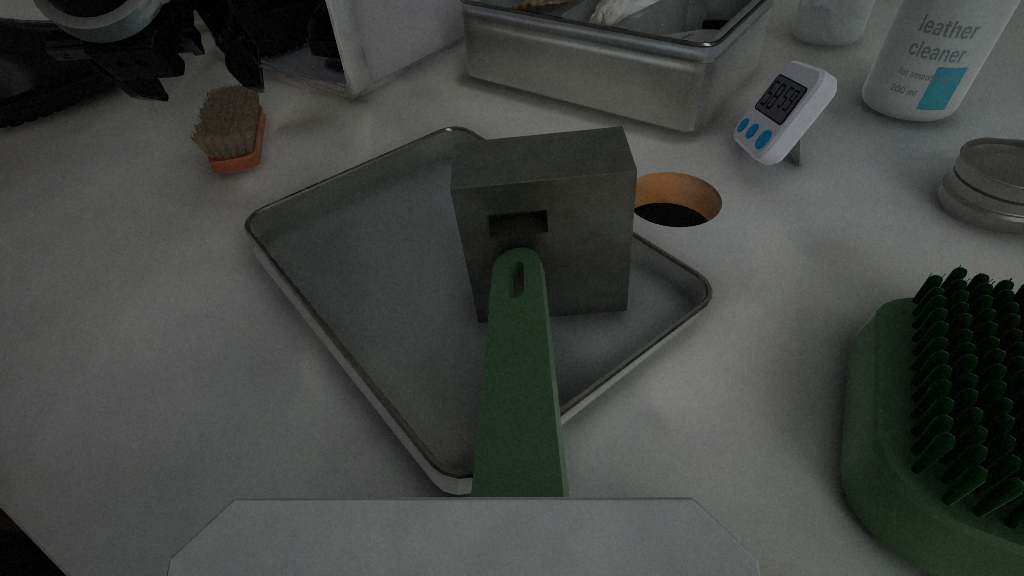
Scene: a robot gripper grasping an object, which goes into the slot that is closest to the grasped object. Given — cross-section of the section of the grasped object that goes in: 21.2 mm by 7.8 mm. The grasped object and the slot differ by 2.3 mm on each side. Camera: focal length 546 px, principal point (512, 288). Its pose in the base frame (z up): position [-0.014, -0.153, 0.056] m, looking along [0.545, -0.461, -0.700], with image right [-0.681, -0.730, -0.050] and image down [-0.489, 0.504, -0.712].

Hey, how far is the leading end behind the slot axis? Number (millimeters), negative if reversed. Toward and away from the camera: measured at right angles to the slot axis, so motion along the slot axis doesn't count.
15
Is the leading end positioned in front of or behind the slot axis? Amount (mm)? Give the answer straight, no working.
15 mm behind
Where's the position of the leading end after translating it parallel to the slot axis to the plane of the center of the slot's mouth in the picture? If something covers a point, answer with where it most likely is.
(518, 250)
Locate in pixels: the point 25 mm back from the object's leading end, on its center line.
(518, 297)
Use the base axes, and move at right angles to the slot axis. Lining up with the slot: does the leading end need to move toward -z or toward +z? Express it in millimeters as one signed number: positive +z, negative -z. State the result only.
15
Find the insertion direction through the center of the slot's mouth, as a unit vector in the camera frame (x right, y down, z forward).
[-0.02, -0.70, 0.71]
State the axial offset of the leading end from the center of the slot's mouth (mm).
2
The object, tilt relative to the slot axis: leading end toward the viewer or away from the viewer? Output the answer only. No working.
toward
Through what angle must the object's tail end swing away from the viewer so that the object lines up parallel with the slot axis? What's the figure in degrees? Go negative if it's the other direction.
-5
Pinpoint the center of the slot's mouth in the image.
(517, 224)
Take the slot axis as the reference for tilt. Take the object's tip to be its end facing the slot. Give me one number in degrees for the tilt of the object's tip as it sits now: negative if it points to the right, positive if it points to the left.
-2°
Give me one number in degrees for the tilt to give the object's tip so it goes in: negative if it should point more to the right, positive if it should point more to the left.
+2°
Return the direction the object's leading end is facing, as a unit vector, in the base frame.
[0.72, -0.69, 0.09]
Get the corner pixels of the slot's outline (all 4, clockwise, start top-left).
(485, 215), (547, 209), (548, 232), (489, 237)
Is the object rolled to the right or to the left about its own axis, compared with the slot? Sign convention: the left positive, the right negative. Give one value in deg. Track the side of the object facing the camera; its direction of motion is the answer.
11
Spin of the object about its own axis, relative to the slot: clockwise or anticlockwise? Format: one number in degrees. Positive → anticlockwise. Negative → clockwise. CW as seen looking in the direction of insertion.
11
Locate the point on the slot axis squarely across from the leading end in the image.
(517, 227)
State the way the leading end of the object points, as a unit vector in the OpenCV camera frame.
[0.00, -0.76, 0.65]
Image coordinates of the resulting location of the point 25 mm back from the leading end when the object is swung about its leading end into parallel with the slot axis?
(520, 294)
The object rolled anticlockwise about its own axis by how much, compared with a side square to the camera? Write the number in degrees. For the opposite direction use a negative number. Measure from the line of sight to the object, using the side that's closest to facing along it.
16
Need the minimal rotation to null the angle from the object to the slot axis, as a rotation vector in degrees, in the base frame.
[3, 4, 2]
